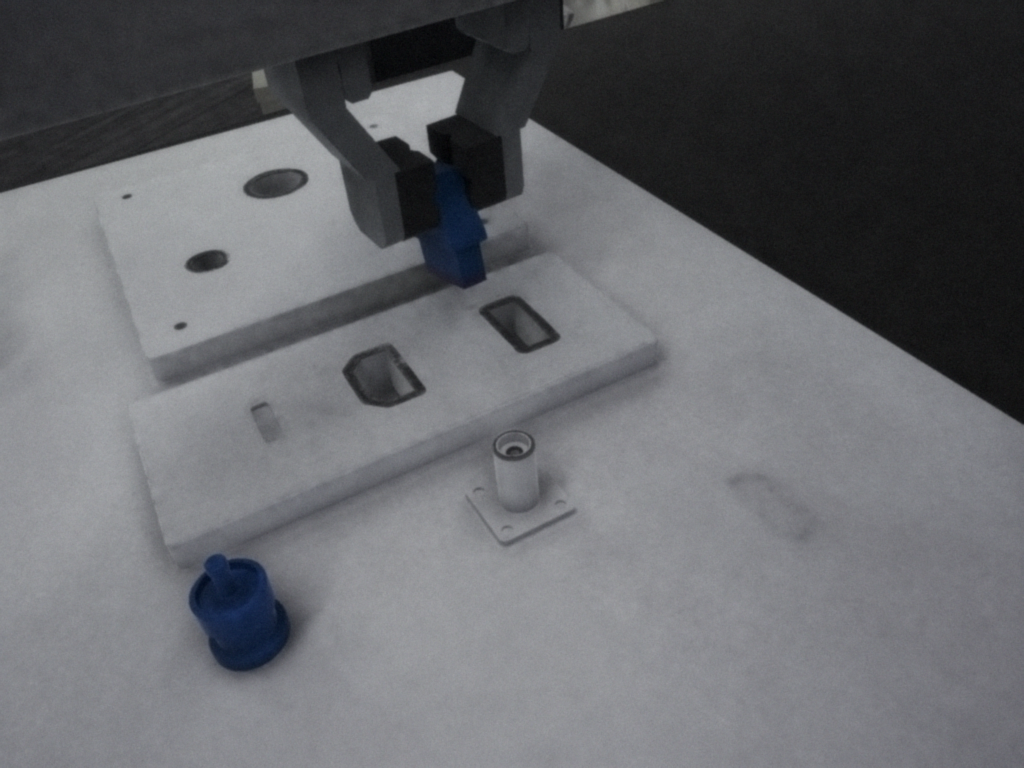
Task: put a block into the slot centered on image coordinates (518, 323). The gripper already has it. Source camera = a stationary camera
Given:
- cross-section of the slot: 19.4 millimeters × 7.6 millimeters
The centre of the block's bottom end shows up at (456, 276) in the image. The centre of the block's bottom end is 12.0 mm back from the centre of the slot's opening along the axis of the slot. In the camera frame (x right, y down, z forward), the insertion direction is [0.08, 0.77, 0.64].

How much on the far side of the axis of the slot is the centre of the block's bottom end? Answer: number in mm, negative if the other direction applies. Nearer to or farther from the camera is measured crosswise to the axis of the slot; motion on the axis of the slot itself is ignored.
5.9
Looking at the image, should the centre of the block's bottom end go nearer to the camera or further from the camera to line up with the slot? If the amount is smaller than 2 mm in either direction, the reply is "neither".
Nearer
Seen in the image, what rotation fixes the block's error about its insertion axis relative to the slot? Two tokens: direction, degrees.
clockwise 6.9
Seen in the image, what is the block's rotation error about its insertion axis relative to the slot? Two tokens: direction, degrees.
anticlockwise 6.9
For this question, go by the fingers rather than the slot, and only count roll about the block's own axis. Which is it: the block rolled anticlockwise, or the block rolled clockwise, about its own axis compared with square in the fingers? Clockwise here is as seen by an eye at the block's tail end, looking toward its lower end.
Anticlockwise
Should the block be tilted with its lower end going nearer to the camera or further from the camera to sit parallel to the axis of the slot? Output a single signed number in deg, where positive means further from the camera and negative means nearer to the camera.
9.6
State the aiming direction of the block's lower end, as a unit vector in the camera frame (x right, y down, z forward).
[0.18, 0.85, 0.50]
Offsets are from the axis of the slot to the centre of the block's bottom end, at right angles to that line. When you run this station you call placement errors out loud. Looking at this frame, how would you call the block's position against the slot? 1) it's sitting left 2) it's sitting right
1
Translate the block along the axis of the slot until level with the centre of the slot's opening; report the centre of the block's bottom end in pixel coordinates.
(462, 316)
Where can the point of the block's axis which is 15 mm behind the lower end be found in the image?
(442, 218)
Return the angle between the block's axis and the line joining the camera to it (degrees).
68.0°
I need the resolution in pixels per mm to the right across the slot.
4.0
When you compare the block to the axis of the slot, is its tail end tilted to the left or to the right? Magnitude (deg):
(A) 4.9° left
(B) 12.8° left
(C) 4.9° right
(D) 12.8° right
A
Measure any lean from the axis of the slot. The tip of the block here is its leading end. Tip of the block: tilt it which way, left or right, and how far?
4.9° to the left
